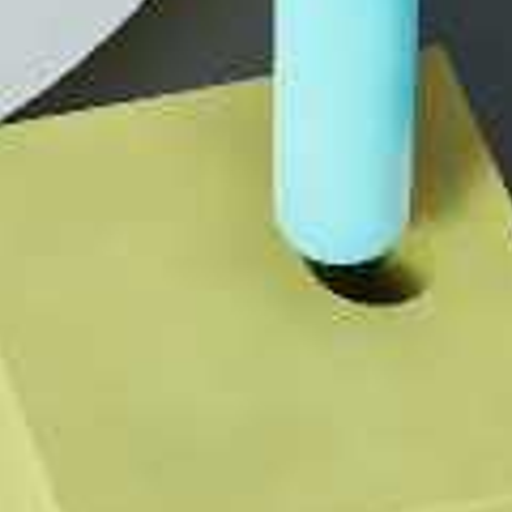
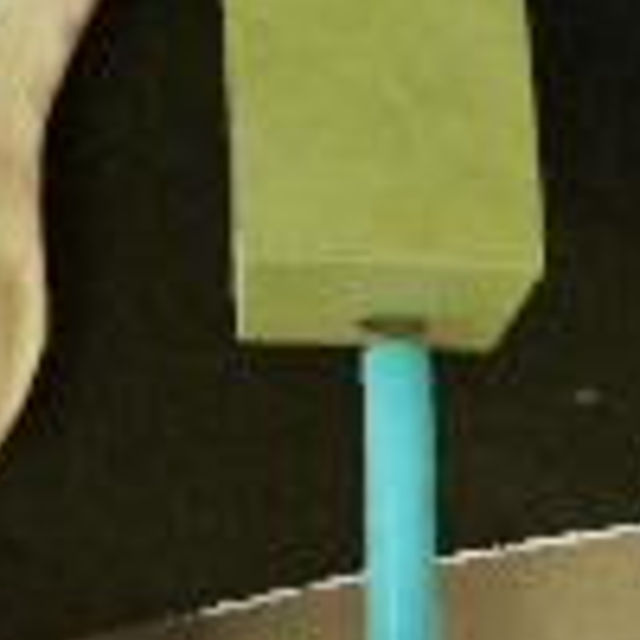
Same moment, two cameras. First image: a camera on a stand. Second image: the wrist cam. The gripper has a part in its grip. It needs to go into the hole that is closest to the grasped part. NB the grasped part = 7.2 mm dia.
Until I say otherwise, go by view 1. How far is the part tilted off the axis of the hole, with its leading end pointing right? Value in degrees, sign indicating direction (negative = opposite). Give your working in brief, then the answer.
Leading end at (341,215)
10 mm back along its center line: (344,110)
If it were straight, that would be at (371,100)
The difference has a component of 23.5 px left
At about 19.2 px/mm, that's 23.5 / 19.2 = 1.2 mm
Its rear end leans asin(1.2 / 10) = 7° that way, so its leading end points right
Answer: 7
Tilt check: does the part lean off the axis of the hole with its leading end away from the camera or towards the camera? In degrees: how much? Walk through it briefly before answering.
Leading end at (341,215)
10 mm back along its center line: (344,110)
If it were straight, that would be at (371,100)
The difference has a component of 14.4 px towards the camera
At about 14.9 px/mm, that's 14.4 / 14.9 = 1.0 mm
Its rear end leans asin(1.0 / 10) = 6° that way, so its leading end points away from the camera
Answer: Away, 6°
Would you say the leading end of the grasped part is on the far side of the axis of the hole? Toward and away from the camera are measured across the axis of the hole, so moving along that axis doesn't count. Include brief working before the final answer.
View 1: leading end at (341,215), hole at (371,247)
View 2: leading end at (395,349), hole at (393,324)
Let g be the gap along the axis, d the offset away from view 1's camera, and s the offset to the right in view 1
s ≈ -2.0 mm
In view 1 it looks 1.2 mm out along the axis: 0.62 g + 0.79 d = 1.2
In view 2 it looks 2.9 mm out along the axis: 0.96 g + 0.18 d + 0.23 s = 2.9
Solving: g = 3.8 mm, d = -1.4 mm
Answer: No
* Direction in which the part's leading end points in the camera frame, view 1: [-0.03, 0.52, 0.85]
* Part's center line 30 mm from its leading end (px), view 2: (401,596)
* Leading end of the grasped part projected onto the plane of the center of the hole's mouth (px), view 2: (394,318)
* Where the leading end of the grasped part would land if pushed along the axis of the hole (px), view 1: (330,257)
